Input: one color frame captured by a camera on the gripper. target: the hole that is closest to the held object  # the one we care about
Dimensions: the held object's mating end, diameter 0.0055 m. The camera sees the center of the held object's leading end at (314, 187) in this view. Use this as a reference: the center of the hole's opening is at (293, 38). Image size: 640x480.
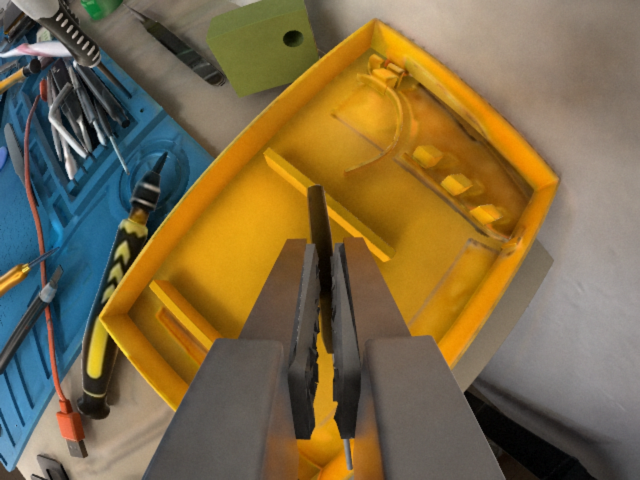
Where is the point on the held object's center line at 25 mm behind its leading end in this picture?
(326, 282)
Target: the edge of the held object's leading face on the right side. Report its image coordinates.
(323, 186)
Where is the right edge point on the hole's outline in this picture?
(304, 37)
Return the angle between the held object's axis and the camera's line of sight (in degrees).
70°
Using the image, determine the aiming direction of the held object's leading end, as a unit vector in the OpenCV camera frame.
[-0.12, -0.98, 0.17]
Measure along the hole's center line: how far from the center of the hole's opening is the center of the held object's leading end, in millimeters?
70.6 mm
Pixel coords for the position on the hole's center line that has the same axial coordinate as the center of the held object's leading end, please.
(313, 183)
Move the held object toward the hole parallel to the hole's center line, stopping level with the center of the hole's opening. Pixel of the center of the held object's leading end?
(294, 42)
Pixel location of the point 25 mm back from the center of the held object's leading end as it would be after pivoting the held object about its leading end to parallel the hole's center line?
(327, 280)
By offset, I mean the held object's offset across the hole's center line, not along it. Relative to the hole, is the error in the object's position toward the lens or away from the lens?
Away from the lens
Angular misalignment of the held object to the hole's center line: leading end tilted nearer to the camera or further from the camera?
nearer
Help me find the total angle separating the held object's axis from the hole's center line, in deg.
11°
